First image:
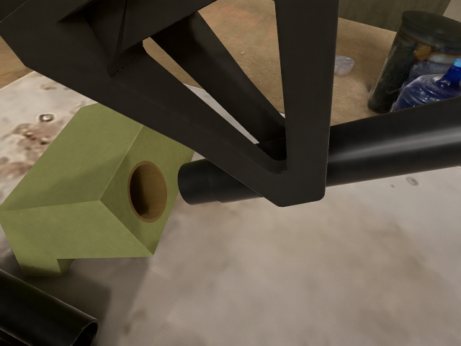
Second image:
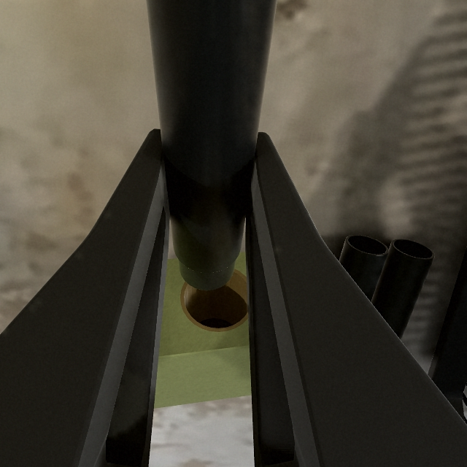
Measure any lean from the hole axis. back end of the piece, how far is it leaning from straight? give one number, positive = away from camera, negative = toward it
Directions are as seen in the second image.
-4°

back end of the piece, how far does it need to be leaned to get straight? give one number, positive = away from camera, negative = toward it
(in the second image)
+4°

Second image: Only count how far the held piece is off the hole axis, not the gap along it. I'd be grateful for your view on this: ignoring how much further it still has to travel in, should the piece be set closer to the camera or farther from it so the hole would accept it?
closer

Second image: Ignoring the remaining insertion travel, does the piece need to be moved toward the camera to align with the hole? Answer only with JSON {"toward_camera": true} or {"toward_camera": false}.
{"toward_camera": true}

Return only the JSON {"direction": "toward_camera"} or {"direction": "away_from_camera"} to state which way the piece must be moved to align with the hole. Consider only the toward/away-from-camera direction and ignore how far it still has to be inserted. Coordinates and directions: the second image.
{"direction": "toward_camera"}

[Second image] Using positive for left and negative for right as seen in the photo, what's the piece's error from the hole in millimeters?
+3.7 mm
